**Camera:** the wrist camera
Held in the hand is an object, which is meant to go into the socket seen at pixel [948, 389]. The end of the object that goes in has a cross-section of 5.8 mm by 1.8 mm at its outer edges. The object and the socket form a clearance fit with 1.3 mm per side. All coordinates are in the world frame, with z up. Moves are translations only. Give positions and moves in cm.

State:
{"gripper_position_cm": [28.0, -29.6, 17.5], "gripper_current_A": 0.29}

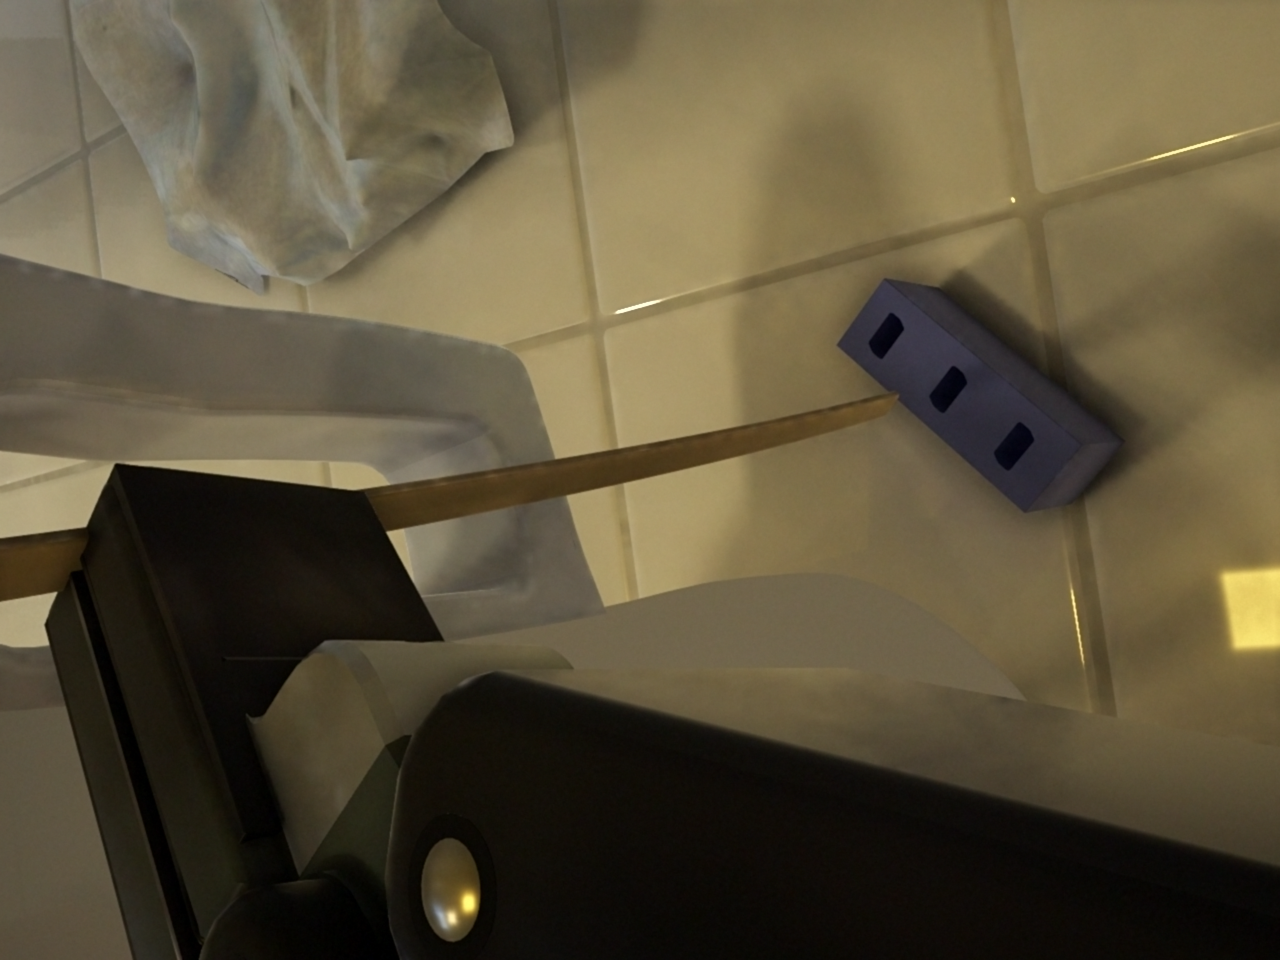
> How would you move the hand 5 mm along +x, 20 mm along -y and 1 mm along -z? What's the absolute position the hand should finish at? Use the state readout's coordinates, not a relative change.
[28.5, -31.6, 17.4]
